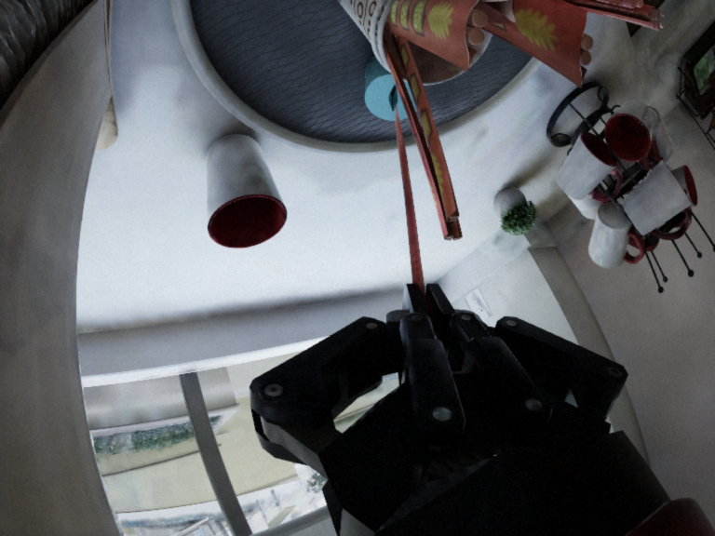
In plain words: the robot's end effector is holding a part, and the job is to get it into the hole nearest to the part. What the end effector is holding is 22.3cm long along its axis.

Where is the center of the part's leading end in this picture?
(395, 115)
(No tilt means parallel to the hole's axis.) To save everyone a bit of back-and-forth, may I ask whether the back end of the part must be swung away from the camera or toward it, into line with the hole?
Away
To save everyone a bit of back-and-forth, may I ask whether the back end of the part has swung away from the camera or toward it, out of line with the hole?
Toward
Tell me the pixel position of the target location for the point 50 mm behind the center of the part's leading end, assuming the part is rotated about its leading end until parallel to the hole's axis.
(397, 146)
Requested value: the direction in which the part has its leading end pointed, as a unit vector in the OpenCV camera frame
[0.01, -0.84, 0.55]
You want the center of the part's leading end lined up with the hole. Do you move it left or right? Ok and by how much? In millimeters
Left, 1.0 mm
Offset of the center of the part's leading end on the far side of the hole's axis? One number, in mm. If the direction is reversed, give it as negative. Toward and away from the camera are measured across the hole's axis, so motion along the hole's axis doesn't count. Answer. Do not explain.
+15.6
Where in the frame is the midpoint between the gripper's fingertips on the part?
(420, 301)
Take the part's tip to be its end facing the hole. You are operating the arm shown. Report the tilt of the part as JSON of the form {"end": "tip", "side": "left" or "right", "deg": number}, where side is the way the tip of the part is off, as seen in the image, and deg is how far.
{"end": "tip", "side": "left", "deg": 3}
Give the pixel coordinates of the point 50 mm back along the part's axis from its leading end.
(400, 143)
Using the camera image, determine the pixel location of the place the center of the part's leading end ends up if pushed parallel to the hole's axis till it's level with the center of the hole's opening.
(395, 111)
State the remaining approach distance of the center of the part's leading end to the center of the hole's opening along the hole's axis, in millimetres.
7.2 mm
